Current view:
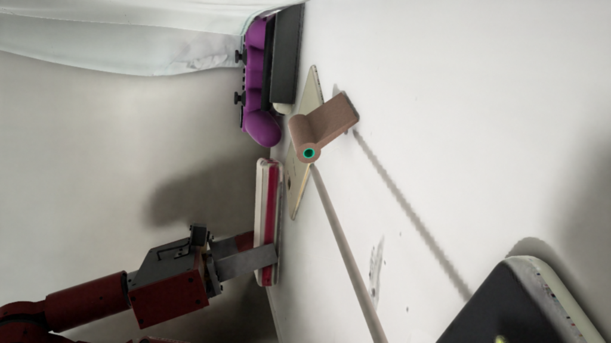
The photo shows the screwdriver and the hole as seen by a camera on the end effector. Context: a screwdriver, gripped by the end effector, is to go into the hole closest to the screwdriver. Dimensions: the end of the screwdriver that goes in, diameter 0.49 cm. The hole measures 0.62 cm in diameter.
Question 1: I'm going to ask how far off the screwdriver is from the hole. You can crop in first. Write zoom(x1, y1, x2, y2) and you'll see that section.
zoom(250, 110, 350, 210)
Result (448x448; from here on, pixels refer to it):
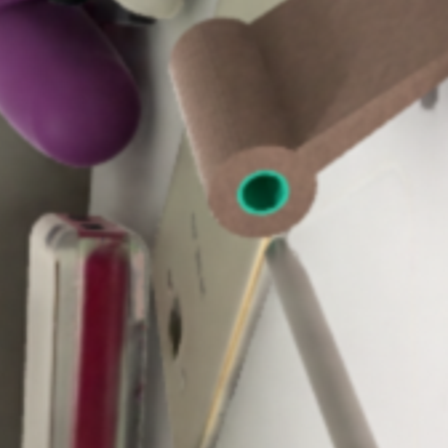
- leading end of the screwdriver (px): x=275, y=239
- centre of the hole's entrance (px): x=263, y=192
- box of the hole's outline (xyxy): [241, 174, 284, 210]
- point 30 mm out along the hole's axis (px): x=305, y=318
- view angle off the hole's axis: 35°
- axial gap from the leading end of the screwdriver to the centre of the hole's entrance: 12.3 mm
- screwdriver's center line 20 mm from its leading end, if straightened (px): x=304, y=326
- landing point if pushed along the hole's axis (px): x=258, y=190

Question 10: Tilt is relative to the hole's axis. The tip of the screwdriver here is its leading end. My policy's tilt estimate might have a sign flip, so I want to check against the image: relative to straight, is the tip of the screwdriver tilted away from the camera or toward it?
The tip is tilted away from the camera.

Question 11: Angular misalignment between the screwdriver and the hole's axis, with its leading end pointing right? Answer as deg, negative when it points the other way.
-1
